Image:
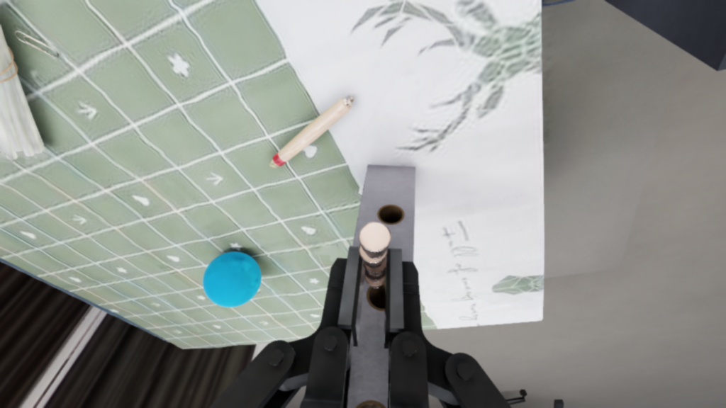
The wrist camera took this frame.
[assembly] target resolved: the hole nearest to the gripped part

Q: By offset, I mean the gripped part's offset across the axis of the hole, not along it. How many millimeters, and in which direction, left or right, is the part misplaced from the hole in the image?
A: 4.3 mm, left
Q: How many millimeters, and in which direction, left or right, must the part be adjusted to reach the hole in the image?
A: 4.3 mm, right
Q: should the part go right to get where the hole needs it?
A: yes
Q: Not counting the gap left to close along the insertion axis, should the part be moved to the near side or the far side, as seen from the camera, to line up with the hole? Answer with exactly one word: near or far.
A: near
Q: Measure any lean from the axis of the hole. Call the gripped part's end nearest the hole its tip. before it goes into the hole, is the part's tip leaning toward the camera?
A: no
